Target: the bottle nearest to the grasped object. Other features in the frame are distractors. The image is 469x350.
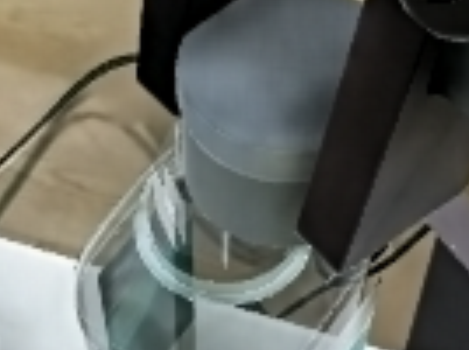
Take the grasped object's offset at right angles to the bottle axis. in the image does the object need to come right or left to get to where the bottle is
left
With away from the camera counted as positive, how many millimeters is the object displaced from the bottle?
-4 mm
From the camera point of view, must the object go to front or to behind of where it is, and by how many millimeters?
To behind, 4 mm
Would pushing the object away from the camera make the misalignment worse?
No
